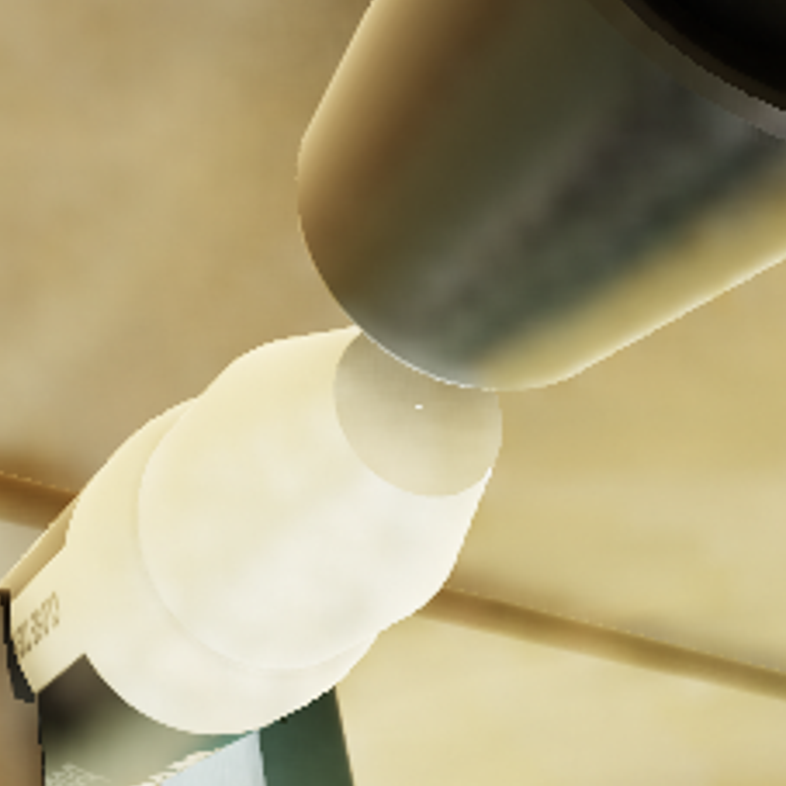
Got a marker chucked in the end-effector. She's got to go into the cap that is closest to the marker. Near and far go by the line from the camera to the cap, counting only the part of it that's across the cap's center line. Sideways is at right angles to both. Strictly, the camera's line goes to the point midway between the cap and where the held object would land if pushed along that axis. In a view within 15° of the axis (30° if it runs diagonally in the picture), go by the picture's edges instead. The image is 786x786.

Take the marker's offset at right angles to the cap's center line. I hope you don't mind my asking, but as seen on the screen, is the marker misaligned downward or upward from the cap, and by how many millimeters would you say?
Downward, 4.3 mm
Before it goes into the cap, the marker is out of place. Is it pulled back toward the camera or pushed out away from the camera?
Pulled back
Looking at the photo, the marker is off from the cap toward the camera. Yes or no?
Yes
